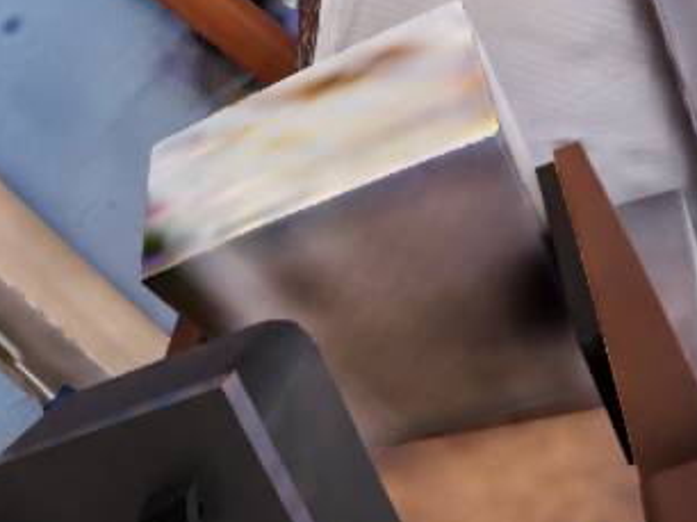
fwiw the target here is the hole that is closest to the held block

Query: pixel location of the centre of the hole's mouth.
(486, 370)
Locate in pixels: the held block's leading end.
(468, 366)
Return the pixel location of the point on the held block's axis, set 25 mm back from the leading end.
(418, 298)
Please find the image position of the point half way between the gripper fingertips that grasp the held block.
(406, 285)
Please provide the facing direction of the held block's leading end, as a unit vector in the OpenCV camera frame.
[0.40, 0.47, 0.79]
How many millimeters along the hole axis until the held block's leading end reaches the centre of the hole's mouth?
4.5 mm
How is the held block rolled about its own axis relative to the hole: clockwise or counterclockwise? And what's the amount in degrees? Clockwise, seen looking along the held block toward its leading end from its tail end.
Counterclockwise, 8.7°
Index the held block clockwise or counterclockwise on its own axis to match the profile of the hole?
Clockwise
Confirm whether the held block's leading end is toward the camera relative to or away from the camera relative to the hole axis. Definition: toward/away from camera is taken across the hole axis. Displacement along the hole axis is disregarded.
Toward
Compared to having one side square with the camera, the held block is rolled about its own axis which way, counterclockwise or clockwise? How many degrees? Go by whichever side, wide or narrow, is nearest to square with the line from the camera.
Clockwise, 21.6°
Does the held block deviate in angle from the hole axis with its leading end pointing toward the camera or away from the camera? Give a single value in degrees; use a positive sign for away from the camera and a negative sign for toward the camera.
17.8
